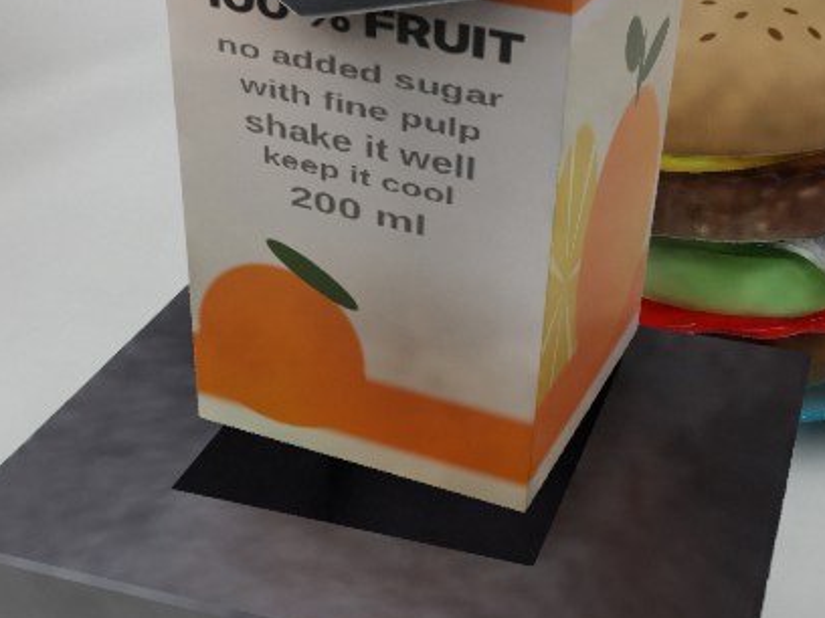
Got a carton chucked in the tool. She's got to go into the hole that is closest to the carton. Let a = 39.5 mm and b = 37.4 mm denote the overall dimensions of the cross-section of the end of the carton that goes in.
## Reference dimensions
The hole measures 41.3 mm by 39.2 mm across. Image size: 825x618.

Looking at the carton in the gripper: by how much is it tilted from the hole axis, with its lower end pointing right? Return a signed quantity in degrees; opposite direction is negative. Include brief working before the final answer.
Lower end at (431, 370)
30 mm back along its center line: (445, 119)
If it were straight, that would be at (433, 117)
The difference has a component of 11.3 px right
At about 9.96 px/mm, that's 11.3 / 9.96 = 1.1 mm
Its top leans asin(1.1 / 30) = 2° that way, so its lower end points left
Final answer: -2

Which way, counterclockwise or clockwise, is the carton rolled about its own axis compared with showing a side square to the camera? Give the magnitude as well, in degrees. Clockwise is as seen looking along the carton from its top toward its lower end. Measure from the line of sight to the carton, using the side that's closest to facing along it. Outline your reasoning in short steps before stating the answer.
Across its lower end, its midline runs from (286, 331) to (587, 412)
Square to the camera, that would run from (268, 362) to (594, 379)
So it's rolled about 22° clockwise
Final answer: 22° clockwise

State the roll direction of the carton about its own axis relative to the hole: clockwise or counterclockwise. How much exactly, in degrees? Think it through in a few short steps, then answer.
Across its lower end, its midline runs from (286, 331) to (587, 412)
Matched to the hole, that would run from (281, 337) to (591, 405)
So it's rolled about 5° clockwise
Final answer: 5° clockwise

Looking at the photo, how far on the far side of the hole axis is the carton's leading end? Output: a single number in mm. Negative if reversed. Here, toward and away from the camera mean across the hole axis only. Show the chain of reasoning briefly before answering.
Lower end at (431, 370), hole at (413, 419)
Gap along the axis ≈ 4.5 mm
Pushed straight in, it lands at (431, 403)
Its miss has a component of 15.3 px to the far side
Scale that way ≈ 4.85 px/mm
Offset = 15.3 / 4.85 = 3.2 mm
Final answer: 3.2

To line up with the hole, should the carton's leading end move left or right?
Left

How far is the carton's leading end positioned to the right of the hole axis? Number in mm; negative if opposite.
2.0
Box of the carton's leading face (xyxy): [198, 261, 637, 513]
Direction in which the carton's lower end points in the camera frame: [-0.05, 0.82, 0.57]
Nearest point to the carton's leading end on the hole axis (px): (413, 385)
